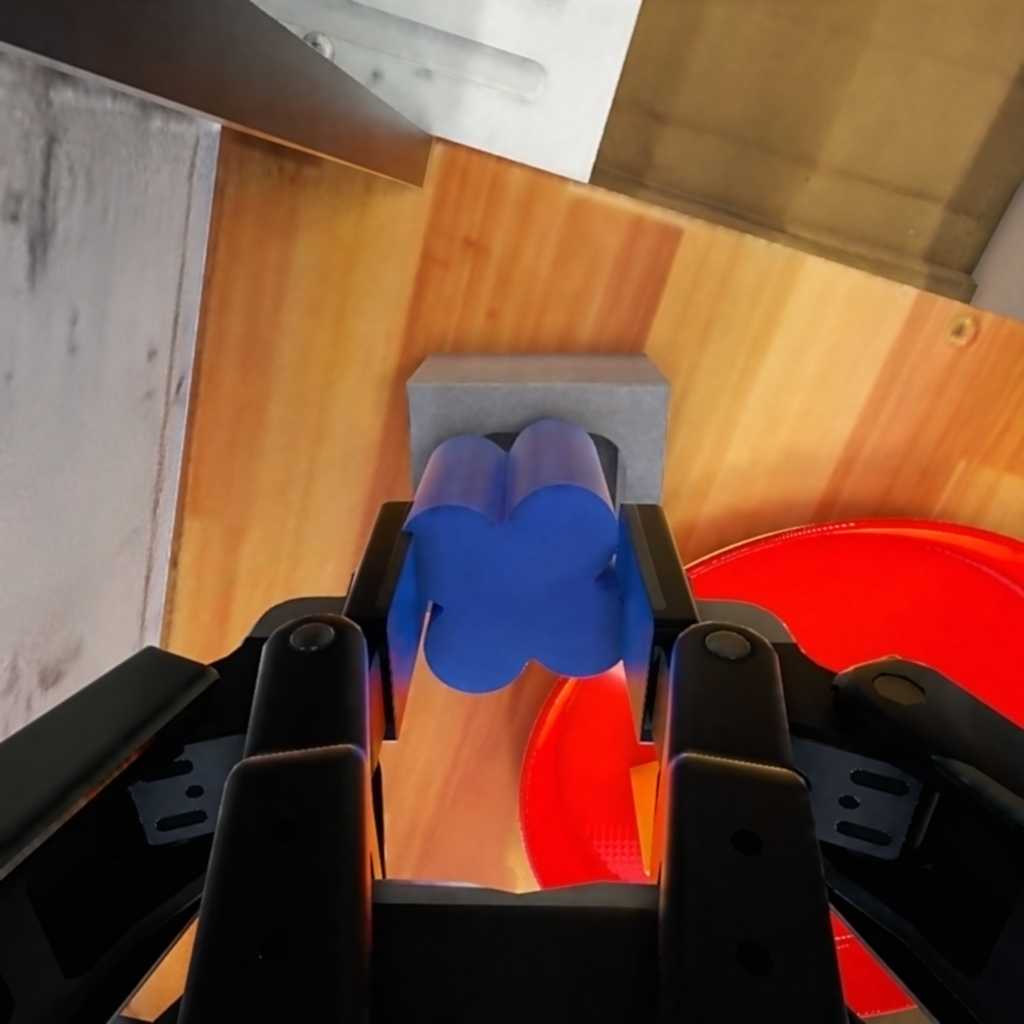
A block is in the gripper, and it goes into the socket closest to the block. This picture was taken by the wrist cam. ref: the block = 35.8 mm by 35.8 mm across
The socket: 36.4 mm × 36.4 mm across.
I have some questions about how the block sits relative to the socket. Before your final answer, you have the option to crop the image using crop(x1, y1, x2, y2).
crop(290, 220, 690, 620)
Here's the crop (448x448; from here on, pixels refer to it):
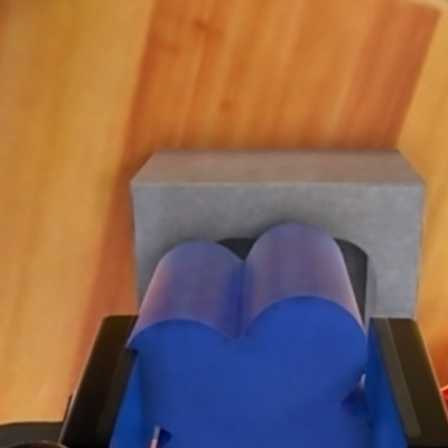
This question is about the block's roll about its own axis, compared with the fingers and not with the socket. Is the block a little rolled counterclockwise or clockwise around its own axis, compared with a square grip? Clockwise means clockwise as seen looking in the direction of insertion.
counterclockwise
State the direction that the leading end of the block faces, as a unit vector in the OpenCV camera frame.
[0.02, -0.38, 0.92]
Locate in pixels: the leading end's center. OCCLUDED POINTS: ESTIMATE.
(257,321)
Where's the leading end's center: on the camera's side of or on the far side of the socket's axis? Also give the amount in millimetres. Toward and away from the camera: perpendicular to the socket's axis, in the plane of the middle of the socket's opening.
3 mm to the camera's side
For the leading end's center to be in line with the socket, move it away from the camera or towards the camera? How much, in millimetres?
3 mm away
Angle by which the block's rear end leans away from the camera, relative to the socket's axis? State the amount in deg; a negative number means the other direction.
0.5
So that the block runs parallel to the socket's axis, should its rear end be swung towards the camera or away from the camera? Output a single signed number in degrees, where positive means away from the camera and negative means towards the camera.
-0.5
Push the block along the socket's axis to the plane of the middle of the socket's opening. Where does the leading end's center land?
(257,312)
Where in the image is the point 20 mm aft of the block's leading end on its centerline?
(256,366)
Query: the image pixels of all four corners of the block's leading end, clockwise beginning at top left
(143,249), (335,213), (364,388), (186,418)
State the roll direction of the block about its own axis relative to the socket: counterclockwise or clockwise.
counterclockwise
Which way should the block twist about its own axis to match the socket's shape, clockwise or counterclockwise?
clockwise
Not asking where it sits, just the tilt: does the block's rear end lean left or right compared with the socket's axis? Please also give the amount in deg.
0.9° right
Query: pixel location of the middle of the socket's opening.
(281,327)
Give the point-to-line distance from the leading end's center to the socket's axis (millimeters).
6
